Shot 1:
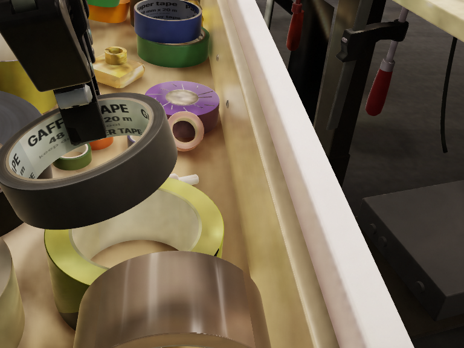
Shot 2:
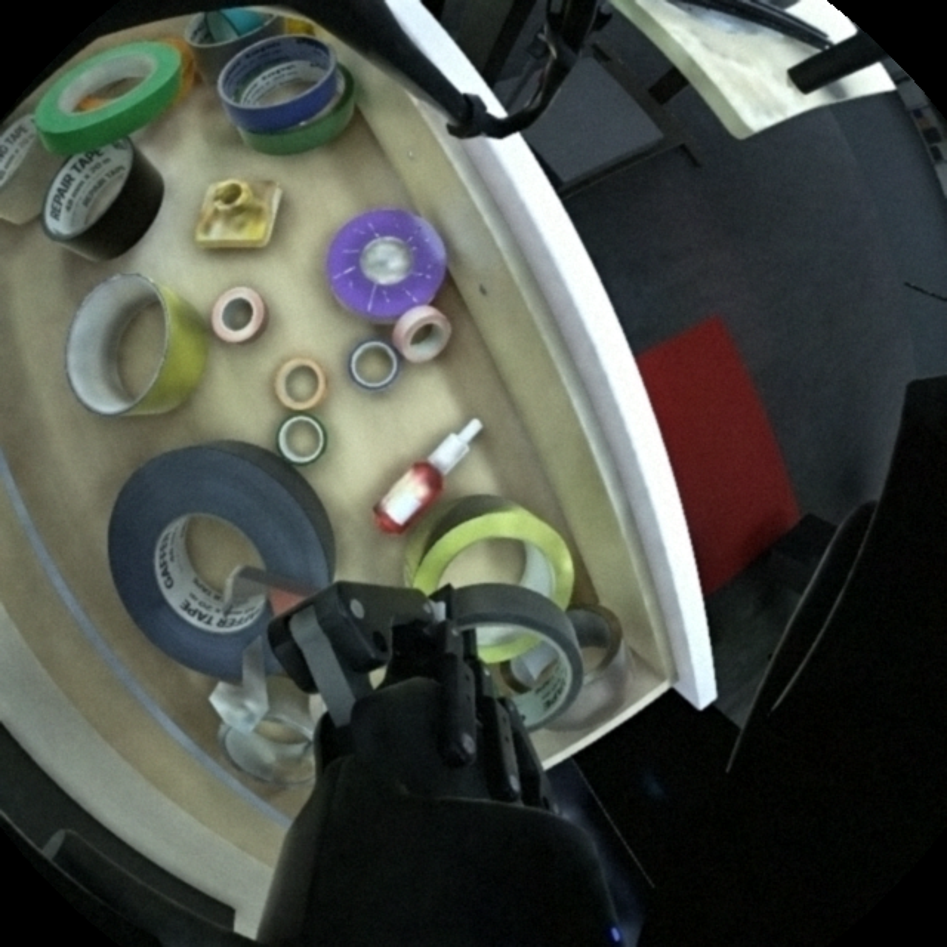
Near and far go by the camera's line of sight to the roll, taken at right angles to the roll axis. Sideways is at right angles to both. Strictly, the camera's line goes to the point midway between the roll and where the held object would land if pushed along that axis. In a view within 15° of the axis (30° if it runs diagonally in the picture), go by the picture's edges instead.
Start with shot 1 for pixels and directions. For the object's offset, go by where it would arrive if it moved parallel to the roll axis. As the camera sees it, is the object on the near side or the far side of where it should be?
the near side

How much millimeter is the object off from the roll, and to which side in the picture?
20.7 mm to the left

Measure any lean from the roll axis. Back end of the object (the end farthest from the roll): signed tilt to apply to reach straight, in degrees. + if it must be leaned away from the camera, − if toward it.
-4°

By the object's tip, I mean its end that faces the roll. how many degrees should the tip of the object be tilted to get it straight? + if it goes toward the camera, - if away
-4°

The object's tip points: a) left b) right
b

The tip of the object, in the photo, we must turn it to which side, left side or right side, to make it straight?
left

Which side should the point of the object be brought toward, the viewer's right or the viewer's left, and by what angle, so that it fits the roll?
The viewer's left, 16°
